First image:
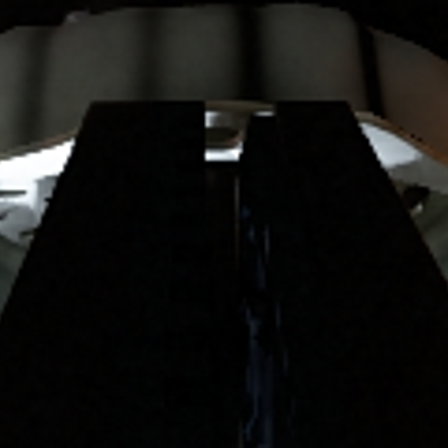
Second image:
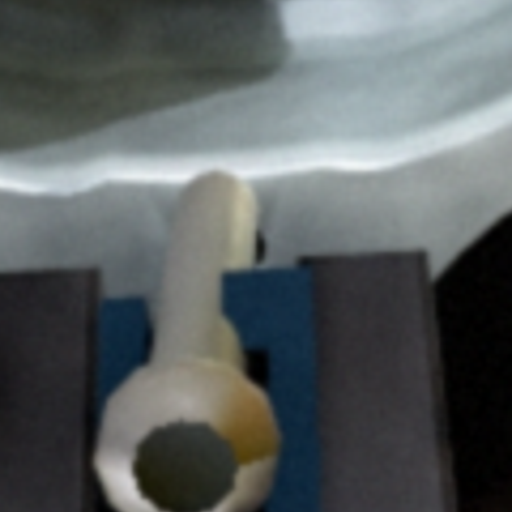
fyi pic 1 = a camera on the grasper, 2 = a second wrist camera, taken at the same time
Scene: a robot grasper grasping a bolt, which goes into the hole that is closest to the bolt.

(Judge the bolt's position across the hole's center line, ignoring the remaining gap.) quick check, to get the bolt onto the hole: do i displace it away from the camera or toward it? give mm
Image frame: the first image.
toward the camera, 3 mm
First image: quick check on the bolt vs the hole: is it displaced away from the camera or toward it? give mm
away from the camera, 3 mm
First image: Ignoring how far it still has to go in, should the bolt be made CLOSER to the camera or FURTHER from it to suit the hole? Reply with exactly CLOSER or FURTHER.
CLOSER
